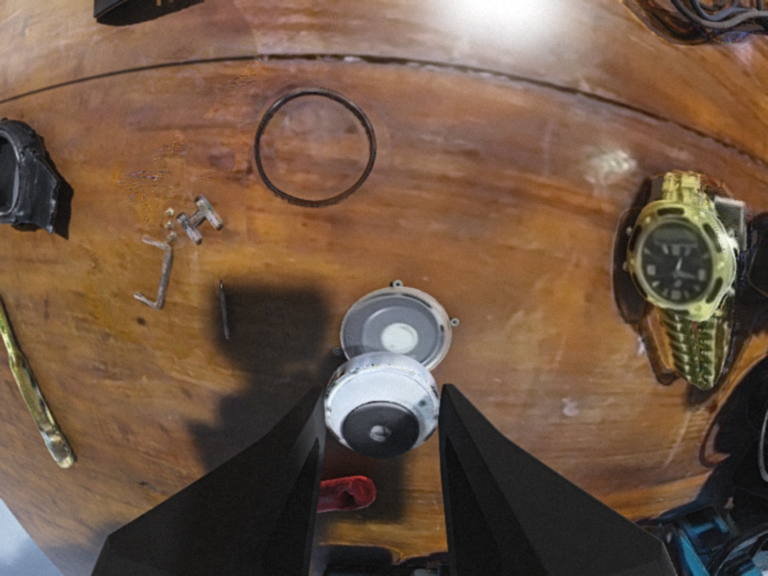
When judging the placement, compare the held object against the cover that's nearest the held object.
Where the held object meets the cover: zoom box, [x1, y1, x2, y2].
[280, 220, 500, 440]
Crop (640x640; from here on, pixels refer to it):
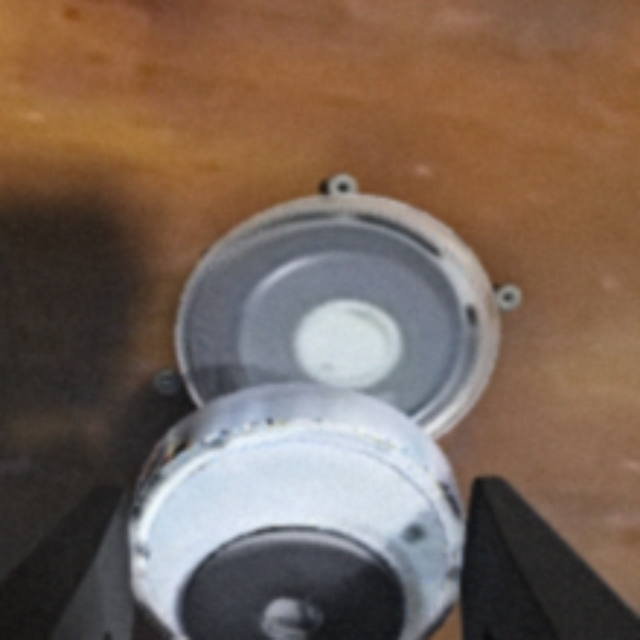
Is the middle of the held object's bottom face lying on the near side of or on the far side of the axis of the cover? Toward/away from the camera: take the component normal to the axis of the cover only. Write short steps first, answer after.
Leading end at (297, 524), cover at (345, 353)
Gap along the axis ≈ 32.6 mm
Pushed straight on, it lands at (303, 370)
Its miss has a component of 17.0 px to the far side
Scale that way ≈ 6.61 px/mm
Offset = 17.0 / 6.61 = 2.6 mm
So: far side
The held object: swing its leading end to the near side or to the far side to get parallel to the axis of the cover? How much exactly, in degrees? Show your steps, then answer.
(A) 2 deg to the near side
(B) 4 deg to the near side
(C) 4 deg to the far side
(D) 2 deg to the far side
If it were straight, the held object would be seen about 38° from end-on
It's seen about 36° from end-on
Its back end leans 38 - 36 = 2° to the near side, so its leading end points to the far side
So: A
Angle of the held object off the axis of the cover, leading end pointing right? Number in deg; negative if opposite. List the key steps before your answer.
Leading end at (297, 524)
10 mm back along its center line: (296, 583)
If it were straight, that would be at (294, 586)
The difference has a component of 1.7 px right
At about 10.1 px/mm, that's 1.7 / 10.1 = 0.2 mm
Its back end leans asin(0.2 / 10) = 1° that way, so its leading end points left
So: -1
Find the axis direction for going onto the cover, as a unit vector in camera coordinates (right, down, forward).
[0.02, -0.37, 0.93]
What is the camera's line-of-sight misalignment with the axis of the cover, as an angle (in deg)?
30
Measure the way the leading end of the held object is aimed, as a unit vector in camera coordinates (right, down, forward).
[0.00, -0.34, 0.94]
